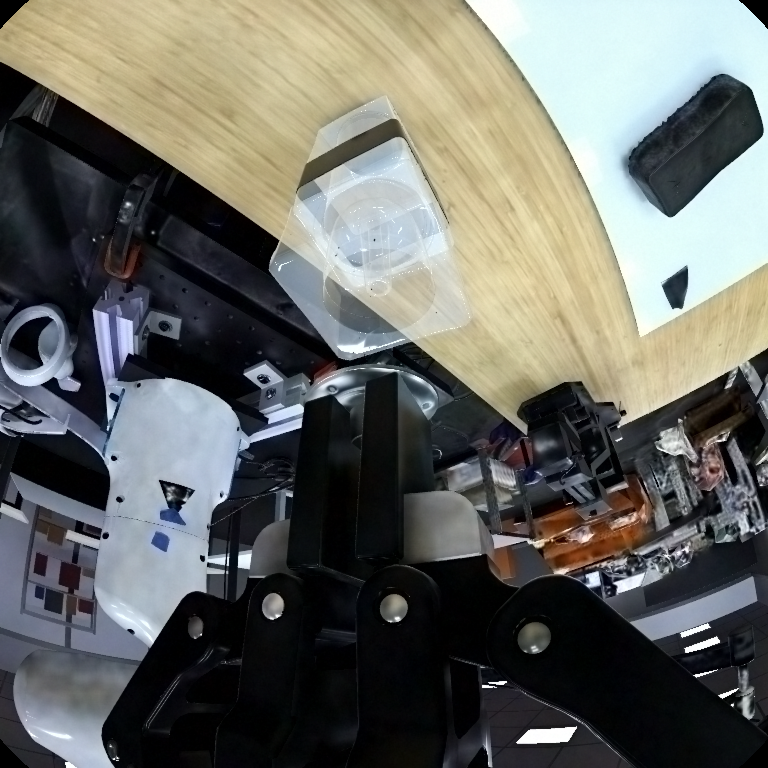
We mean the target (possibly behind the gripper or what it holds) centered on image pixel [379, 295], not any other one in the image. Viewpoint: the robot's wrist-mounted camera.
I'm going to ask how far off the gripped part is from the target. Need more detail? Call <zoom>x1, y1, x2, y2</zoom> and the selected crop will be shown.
<zoom>200, 180, 530, 510</zoom>
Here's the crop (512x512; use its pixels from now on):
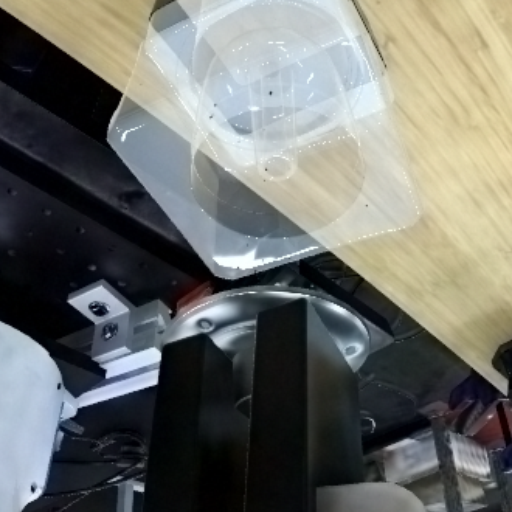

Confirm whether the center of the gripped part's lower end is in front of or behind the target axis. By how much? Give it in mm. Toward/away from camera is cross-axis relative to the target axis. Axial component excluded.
Behind, 6.2 mm
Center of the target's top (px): (277, 179)
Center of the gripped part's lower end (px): (265, 350)
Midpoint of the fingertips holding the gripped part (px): (266, 365)
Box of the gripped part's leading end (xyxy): [160, 284, 370, 397]
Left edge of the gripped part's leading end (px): (162, 355)
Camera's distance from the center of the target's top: 10.0 cm
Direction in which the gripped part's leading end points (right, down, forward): [-0.06, -0.82, 0.58]
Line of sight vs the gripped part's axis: 58°
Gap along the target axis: 31.4 mm
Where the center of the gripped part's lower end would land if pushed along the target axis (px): (260, 205)
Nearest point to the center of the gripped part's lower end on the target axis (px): (288, 325)
